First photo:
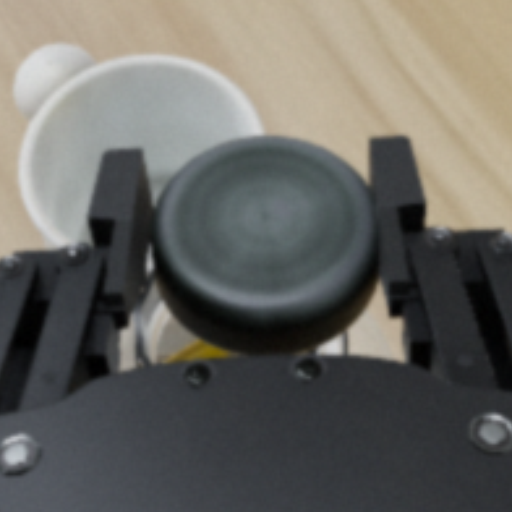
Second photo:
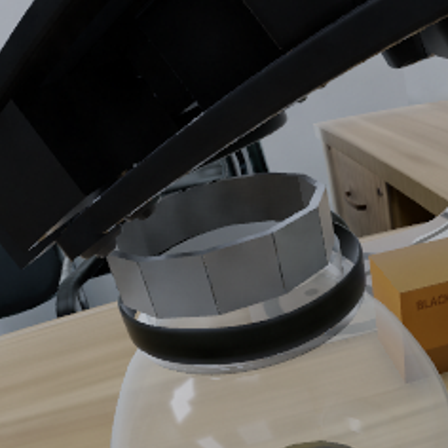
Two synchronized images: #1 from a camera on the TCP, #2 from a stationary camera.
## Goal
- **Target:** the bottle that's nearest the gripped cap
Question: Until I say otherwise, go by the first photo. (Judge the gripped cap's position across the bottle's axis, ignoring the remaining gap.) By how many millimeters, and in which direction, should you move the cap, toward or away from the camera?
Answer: 8.8 mm toward the camera
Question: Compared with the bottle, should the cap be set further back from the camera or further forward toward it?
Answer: Further forward
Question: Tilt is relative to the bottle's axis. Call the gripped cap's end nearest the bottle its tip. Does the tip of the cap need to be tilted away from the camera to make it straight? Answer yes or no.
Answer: yes
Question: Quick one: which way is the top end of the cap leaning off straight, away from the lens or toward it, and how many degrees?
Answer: Away from the lens, 9.9°
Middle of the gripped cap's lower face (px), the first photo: (267, 257)
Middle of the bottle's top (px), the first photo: (229, 318)
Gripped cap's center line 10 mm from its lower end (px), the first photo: (266, 225)
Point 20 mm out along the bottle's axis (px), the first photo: (223, 276)
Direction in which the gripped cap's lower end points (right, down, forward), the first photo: [0.02, 0.59, 0.81]
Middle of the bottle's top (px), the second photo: (211, 208)
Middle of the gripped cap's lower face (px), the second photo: (174, 165)
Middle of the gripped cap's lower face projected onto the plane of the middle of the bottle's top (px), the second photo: (184, 197)
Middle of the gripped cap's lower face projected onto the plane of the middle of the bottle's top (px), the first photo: (267, 270)
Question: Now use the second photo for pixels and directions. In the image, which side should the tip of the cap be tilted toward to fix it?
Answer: Left
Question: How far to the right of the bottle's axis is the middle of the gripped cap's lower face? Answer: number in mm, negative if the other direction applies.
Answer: -3.9
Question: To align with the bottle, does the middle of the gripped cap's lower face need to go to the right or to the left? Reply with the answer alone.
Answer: Right
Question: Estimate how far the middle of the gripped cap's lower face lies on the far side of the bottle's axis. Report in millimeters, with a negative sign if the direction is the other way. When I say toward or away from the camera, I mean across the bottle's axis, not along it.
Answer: 11.2
